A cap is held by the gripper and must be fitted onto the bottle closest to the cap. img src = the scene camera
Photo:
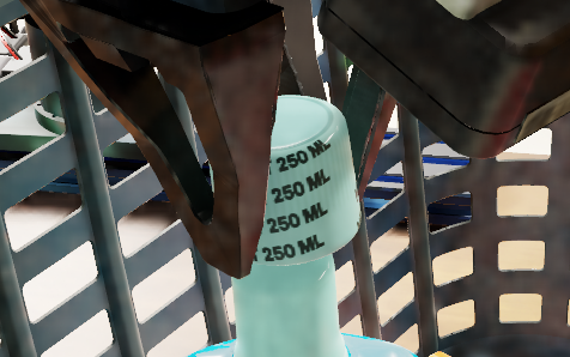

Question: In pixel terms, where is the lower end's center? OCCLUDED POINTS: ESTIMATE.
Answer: (290, 230)
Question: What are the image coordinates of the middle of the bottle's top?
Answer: (281, 260)
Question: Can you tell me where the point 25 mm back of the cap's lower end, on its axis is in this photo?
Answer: (276, 136)
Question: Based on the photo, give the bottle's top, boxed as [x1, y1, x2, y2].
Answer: [230, 232, 333, 291]
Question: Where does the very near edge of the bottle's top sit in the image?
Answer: (284, 291)
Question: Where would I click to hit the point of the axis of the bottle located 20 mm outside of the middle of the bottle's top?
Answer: (275, 188)
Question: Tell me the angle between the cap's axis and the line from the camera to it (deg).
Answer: 59°
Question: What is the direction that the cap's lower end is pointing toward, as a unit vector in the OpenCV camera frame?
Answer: [0.14, 0.85, 0.51]
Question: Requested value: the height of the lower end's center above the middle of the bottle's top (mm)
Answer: 5.6 mm
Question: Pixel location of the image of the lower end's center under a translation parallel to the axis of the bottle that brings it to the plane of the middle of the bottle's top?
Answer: (292, 250)
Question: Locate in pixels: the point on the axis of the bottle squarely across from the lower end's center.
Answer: (280, 241)
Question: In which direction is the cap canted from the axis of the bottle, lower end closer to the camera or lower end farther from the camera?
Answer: Closer
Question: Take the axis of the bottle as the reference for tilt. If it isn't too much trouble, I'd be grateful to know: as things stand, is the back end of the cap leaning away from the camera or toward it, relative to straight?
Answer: Away
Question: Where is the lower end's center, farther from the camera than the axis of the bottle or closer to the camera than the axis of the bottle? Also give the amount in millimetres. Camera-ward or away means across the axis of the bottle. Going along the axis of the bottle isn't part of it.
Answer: Farther, 4.1 mm
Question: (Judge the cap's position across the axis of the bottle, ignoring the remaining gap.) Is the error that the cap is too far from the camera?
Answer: Yes
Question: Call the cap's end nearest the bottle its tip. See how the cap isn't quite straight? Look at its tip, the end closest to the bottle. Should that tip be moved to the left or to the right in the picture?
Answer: Left
